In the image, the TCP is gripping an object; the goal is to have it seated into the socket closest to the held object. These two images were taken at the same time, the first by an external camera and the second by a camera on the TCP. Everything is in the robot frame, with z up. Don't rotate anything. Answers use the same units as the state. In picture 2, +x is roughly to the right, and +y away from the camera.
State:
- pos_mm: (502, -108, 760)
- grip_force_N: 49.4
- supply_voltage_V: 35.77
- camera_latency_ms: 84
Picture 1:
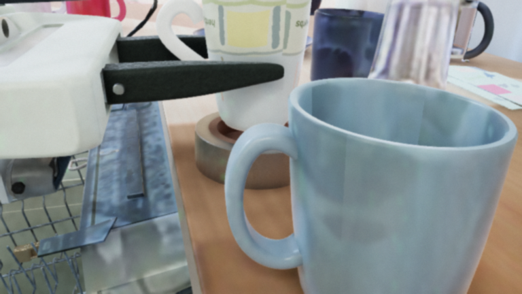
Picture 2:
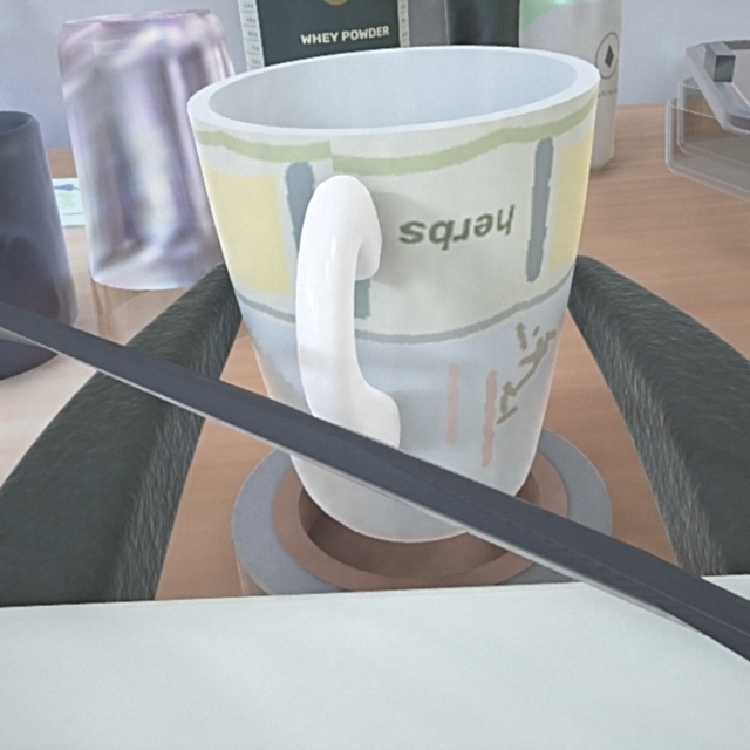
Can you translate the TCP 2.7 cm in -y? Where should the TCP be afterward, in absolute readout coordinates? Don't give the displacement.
(502, -135, 760)
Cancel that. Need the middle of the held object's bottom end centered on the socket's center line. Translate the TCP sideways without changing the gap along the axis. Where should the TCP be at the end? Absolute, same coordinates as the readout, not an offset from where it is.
(502, -108, 760)
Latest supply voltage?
35.77 V
